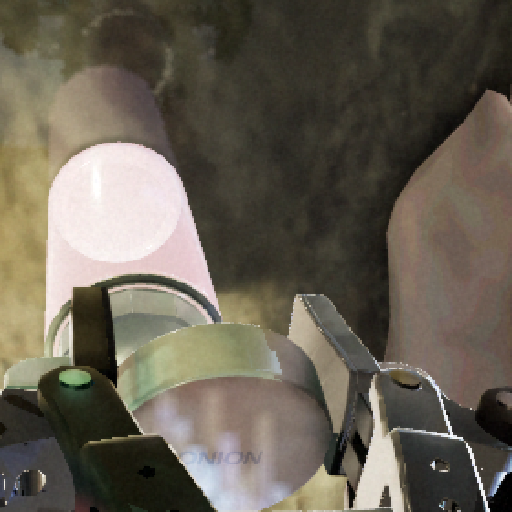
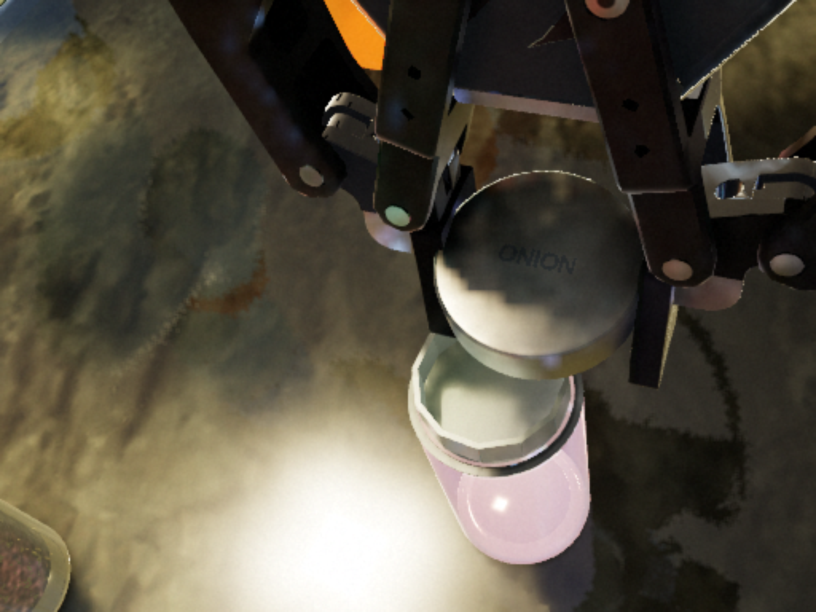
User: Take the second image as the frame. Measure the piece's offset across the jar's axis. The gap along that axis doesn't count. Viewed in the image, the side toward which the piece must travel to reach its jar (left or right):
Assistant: Left

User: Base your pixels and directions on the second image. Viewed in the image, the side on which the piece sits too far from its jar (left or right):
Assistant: Right

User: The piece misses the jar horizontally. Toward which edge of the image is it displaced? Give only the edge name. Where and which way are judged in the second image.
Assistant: right

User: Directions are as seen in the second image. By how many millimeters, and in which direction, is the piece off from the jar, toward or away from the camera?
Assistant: 6.9 mm away from the camera

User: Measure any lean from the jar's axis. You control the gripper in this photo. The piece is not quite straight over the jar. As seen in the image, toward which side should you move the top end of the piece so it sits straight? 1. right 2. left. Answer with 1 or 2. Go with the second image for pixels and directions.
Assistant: 1

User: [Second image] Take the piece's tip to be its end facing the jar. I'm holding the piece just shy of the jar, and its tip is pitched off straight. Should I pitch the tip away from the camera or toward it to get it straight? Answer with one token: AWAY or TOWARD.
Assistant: TOWARD
